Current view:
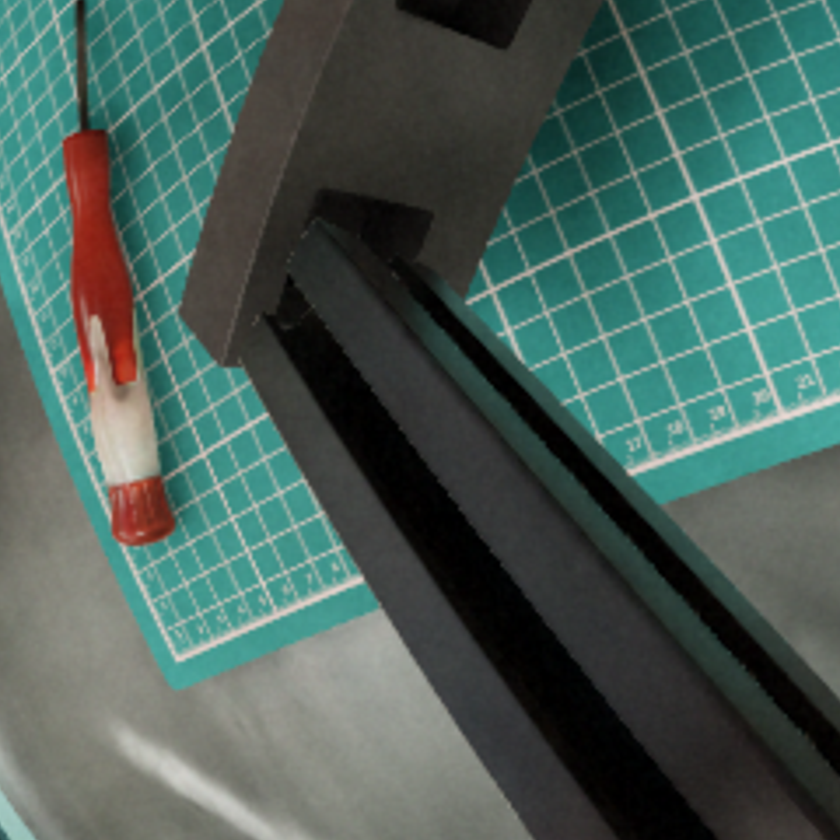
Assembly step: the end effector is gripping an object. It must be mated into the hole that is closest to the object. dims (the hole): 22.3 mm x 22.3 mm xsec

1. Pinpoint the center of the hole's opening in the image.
(355, 264)
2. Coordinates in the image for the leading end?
(337, 312)
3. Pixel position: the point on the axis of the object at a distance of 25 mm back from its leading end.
(418, 419)
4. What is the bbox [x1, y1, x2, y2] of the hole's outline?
[272, 186, 436, 334]
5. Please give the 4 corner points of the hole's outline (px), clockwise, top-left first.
(318, 186), (436, 211), (388, 334), (272, 323)
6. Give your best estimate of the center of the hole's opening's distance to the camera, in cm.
15.1 cm
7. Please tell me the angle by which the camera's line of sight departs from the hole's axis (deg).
35
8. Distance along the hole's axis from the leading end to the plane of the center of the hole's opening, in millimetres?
26.8 mm
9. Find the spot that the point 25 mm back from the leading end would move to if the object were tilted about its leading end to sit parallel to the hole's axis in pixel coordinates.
(438, 402)
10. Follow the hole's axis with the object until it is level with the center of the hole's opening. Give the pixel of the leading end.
(261, 244)
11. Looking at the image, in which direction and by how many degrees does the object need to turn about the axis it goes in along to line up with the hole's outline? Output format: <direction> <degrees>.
counterclockwise 10
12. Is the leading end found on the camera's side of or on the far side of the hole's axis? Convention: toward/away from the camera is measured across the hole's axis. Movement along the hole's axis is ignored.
Camera's side
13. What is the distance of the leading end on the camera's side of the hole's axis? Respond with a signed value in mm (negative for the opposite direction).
15.9
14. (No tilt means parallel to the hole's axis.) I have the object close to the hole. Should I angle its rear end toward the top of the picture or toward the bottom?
Top
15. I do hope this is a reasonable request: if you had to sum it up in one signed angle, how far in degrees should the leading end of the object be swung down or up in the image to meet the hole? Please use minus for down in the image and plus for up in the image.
-6°
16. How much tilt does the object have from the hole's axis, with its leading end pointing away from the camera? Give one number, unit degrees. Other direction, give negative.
1
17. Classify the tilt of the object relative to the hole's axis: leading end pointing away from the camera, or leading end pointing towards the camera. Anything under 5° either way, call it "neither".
neither
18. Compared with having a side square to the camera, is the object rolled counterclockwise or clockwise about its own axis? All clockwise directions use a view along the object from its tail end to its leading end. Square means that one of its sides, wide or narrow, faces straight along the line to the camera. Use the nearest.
Counterclockwise
